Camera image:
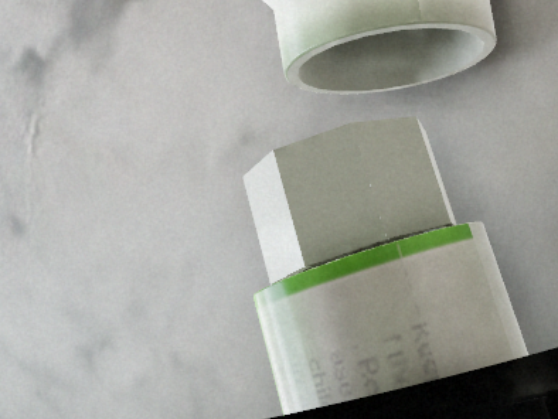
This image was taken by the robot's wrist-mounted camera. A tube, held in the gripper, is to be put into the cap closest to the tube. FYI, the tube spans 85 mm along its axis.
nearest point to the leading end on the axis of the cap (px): (405, 146)
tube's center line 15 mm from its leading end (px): (372, 267)
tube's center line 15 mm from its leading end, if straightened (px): (356, 272)
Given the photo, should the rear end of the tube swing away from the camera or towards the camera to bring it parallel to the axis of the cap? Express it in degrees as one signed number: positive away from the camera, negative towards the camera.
4
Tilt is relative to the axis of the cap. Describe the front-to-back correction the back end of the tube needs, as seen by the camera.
Leaning away from the camera
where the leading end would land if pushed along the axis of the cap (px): (325, 65)
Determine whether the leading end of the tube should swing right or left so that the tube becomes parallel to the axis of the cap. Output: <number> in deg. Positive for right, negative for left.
8
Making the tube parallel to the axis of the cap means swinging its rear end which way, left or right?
left
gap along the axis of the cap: 11.6 mm
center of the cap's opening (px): (391, 63)
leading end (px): (338, 152)
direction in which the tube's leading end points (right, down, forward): [-0.30, -0.93, 0.22]
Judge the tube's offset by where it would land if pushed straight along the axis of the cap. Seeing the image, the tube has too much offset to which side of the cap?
The left
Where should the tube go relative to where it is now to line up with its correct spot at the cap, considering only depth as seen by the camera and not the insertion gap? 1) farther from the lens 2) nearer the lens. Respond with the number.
1
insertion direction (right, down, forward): [-0.17, -0.97, 0.16]
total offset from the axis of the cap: 9.4 mm
